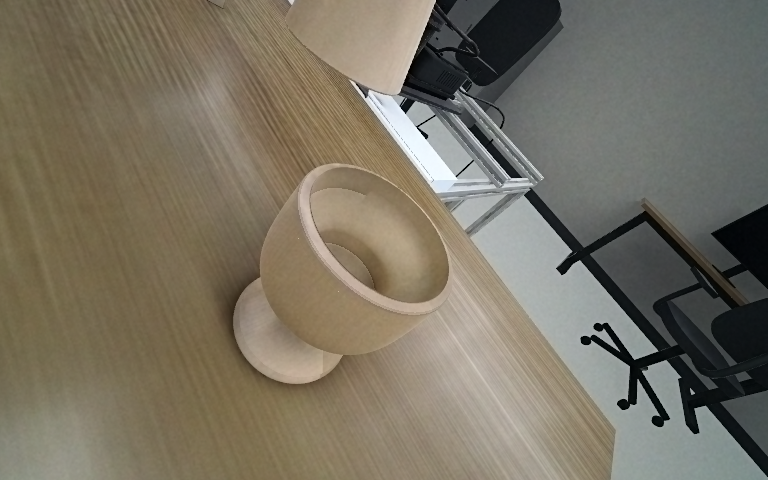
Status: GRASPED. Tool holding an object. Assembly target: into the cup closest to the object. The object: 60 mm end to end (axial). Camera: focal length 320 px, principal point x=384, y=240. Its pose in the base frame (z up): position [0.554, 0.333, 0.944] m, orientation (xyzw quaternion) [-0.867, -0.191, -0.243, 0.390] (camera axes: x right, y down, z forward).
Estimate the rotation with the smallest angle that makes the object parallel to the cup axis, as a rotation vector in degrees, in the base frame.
[2, 4, 0]
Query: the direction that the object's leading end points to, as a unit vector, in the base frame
[0.07, -0.03, -1.00]
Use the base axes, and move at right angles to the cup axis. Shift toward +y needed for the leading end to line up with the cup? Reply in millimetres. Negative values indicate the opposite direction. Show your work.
Move to the right ≈ 29.5 mm, along [0.99, -0.10, 0.00]
Move further from the camera ≈ -2.4 mm, along [0.10, 0.99, 0.00]
y: 29.5 × -0.1 + -2.4 × 0.99 = -5.3 mm
Answer: -5.3
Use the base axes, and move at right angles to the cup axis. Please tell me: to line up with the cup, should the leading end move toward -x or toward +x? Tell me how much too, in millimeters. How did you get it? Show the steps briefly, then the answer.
Move to the right ≈ 29.5 mm, along [0.99, -0.10, 0.00]
Move further from the camera ≈ -2.4 mm, along [0.10, 0.99, 0.00]
x: 29.5 × 0.99 + -2.4 × 0.1 = 29.0 mm
Answer: 29.0 mm +x
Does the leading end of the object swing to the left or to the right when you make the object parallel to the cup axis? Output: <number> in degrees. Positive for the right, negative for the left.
-4
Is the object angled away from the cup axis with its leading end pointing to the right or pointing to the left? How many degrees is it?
4° right
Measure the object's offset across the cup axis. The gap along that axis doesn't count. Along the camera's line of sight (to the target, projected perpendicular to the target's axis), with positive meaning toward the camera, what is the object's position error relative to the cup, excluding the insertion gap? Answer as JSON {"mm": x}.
{"mm": -2.4}
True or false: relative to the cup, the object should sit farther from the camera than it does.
False
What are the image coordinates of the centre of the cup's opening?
x=385, y=229
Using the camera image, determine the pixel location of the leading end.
x=346, y=56
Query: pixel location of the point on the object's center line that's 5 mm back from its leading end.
x=358, y=31
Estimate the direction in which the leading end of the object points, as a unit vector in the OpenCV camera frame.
[-0.52, 0.64, 0.57]
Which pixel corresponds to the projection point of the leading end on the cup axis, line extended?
x=456, y=154
